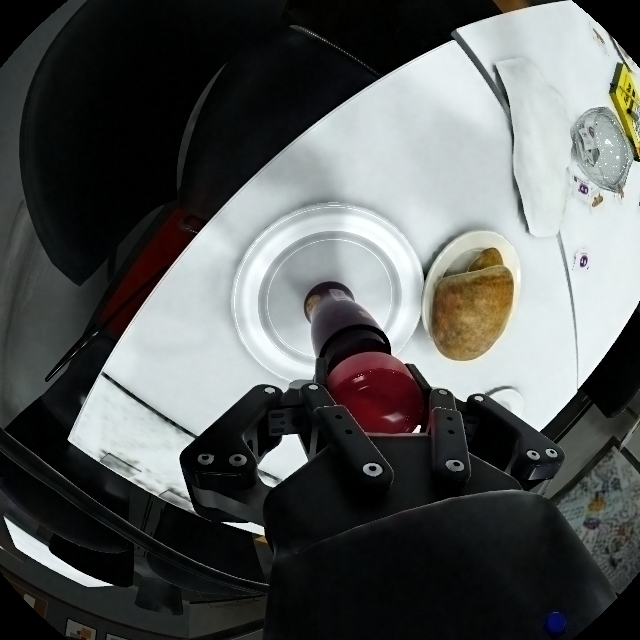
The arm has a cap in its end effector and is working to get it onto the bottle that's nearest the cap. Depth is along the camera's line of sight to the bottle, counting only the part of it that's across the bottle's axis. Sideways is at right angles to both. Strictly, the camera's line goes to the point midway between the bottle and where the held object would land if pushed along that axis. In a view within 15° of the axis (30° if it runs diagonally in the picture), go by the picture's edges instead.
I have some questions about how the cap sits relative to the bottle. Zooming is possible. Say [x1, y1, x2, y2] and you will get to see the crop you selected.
[290, 300, 430, 440]
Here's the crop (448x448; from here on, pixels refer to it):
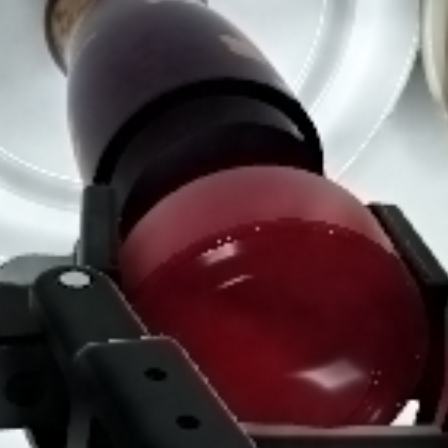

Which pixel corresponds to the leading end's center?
(252, 298)

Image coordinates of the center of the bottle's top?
(226, 218)

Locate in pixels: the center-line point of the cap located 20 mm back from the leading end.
(270, 364)

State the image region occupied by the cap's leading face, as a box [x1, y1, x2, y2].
[107, 164, 392, 412]

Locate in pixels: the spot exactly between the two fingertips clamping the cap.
(235, 235)

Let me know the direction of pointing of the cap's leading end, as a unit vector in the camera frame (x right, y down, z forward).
[0.02, -0.27, 0.96]

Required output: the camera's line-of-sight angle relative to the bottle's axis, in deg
38.6 degrees

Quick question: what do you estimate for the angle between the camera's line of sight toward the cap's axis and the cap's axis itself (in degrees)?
32.0 degrees

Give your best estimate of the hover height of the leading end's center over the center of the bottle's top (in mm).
24 mm

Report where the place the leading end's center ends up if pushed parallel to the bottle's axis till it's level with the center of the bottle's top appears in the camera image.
(216, 221)

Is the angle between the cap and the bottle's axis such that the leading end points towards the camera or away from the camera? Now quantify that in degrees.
away, 12.4 degrees

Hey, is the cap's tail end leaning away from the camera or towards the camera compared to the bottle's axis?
towards

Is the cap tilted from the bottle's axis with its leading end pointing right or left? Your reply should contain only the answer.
right

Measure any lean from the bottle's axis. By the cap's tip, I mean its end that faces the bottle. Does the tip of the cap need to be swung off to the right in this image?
No.

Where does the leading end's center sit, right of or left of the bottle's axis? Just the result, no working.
left

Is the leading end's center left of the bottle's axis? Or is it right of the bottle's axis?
left
